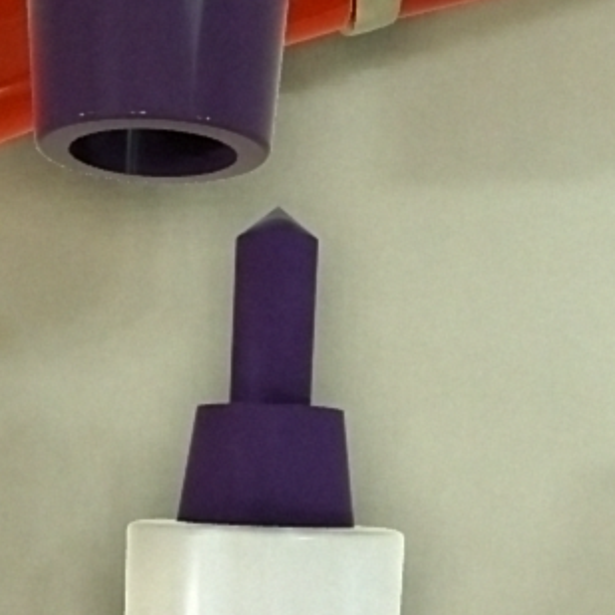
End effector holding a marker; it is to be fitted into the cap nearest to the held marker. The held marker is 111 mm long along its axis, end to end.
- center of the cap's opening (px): (153, 154)
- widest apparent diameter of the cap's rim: 170 px
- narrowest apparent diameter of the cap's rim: 49 px
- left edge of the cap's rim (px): (68, 151)
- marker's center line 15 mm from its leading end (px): (267, 458)
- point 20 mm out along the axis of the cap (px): (144, 459)
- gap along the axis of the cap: 4.9 mm
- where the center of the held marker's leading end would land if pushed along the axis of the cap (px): (282, 120)
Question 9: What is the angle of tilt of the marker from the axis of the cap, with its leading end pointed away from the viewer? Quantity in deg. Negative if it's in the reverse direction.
0
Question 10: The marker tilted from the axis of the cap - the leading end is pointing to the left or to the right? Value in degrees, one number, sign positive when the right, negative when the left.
0
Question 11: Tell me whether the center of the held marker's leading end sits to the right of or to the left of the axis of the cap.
right
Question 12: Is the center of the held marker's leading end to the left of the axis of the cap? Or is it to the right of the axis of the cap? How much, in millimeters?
8.0 mm right
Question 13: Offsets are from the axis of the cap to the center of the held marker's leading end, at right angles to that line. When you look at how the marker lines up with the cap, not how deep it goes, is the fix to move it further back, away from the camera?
Yes
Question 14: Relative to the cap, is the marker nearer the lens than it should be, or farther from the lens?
Nearer
